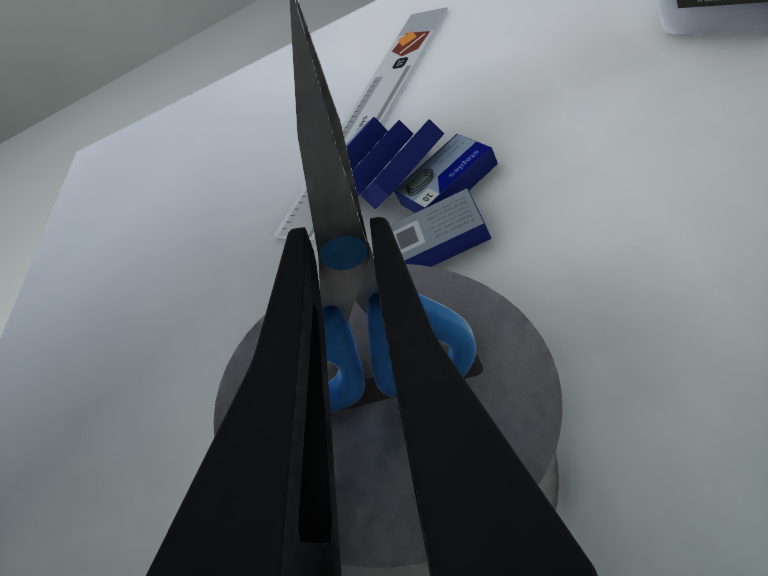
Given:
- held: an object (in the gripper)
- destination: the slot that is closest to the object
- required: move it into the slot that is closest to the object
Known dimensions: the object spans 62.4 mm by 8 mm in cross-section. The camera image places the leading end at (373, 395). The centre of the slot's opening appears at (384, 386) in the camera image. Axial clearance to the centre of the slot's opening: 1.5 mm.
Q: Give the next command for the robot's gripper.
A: Tilt the object's tail end 7° further from the camera, pivoting on its leading end. Turn it 5° anticlockwise, as seen from its tail end. Shift the object 3.8 mm to the right and 3.4 mm further from the camera. Then slide it straight in.
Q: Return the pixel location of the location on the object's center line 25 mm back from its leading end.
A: (365, 356)
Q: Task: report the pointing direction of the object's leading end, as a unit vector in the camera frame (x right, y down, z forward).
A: [0.08, 0.57, 0.81]
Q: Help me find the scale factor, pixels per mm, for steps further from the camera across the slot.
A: 2.7
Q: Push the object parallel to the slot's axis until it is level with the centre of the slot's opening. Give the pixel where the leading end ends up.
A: (373, 397)
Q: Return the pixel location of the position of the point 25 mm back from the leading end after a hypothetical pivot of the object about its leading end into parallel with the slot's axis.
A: (363, 347)
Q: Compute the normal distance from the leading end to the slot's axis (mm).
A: 5.1
